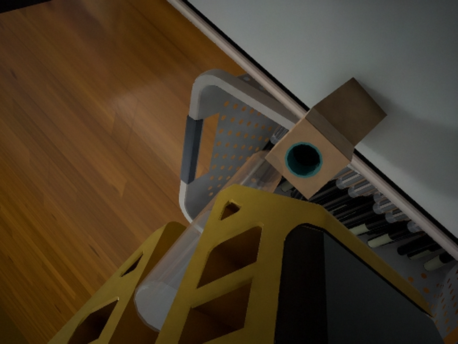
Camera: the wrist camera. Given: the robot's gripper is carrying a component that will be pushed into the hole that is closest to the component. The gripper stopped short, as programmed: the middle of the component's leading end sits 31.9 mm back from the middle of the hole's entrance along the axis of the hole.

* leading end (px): [266, 166]
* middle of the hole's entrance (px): [303, 160]
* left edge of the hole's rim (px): [286, 158]
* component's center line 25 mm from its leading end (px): [243, 196]
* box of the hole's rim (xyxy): [287, 144, 320, 175]
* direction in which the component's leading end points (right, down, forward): [0.32, -0.33, 0.89]
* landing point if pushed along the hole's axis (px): [287, 139]
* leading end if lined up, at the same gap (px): [286, 191]
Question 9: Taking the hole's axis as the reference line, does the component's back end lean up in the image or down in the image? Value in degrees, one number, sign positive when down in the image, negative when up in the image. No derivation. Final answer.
0
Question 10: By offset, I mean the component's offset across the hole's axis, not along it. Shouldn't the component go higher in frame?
No
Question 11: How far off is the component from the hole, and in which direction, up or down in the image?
7.4 mm up
